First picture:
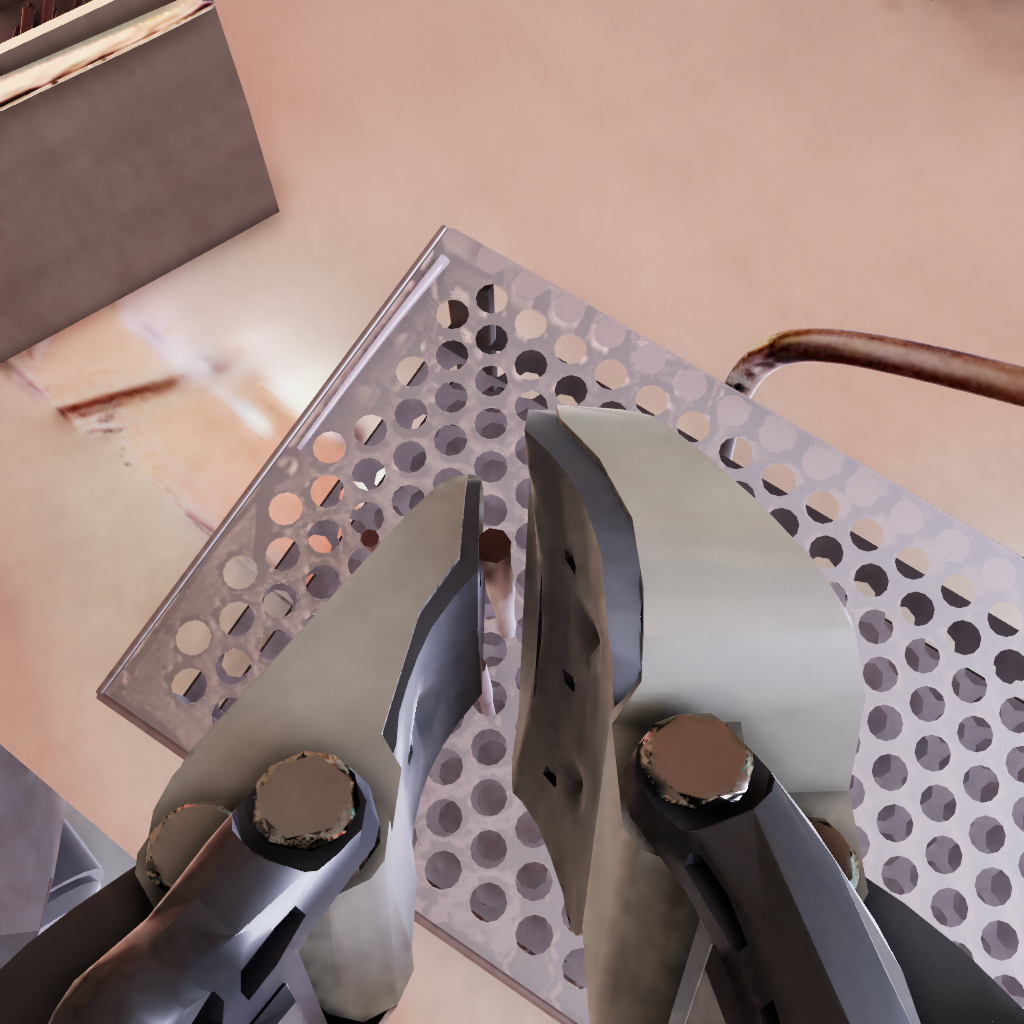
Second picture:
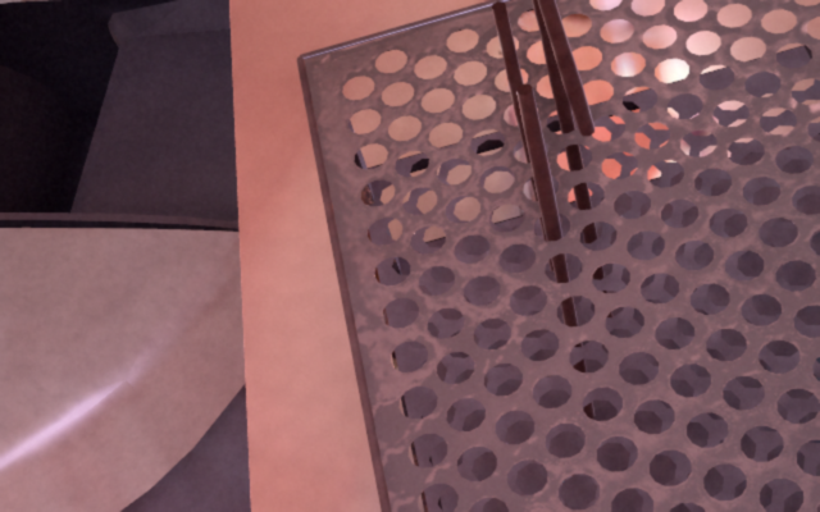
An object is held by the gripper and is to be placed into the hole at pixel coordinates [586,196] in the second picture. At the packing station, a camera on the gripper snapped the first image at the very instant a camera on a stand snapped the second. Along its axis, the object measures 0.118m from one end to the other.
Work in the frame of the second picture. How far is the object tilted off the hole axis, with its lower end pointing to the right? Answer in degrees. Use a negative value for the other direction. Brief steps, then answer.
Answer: Lower end at (587, 130)
30 mm back along its center line: (557, 34)
If it were straight, that would be at (567, 25)
The difference has a component of 11.2 px to the left
At about 5.24 px/mm, that's 11.2 / 5.24 = 2.1 mm
Its top leans asin(2.1 / 30) = 4° that way, so its lower end points to the right
Answer: 4
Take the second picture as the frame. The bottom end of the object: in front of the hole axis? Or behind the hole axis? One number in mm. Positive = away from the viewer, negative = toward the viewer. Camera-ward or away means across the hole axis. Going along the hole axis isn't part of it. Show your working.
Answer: Lower end at (587, 130), hole at (586, 196)
Gap along the axis ≈ 24.3 mm
Pushed straight in, it lands at (601, 204)
Its miss has a component of 11.2 px toward the viewer
Scale that way ≈ 3.46 px/mm
Offset = 11.2 / 3.46 = 3.2 mm
Answer: -3.2
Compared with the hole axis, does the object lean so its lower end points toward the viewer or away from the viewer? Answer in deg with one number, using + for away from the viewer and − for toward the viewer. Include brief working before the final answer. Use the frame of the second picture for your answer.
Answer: If it were straight, the object would be seen about 43° from end-on
It's seen about 40° from end-on
Its top leans 43 - 40 = 3° toward the viewer, so its lower end points away from the viewer
Answer: 3
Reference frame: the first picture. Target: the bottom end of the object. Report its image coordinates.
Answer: (507, 631)
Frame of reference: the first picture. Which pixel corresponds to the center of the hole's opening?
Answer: (489, 649)
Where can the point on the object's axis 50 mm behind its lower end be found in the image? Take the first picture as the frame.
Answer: (504, 608)
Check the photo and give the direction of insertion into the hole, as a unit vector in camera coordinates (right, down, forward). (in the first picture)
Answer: [0.01, 0.27, 0.96]
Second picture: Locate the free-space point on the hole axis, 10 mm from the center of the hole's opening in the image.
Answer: (580, 166)
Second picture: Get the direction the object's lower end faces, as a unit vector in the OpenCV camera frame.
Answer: [0.28, 0.55, 0.79]
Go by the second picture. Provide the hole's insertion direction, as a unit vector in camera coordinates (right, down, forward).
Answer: [0.21, 0.61, 0.76]
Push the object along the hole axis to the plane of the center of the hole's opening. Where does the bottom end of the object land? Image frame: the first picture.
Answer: (508, 648)
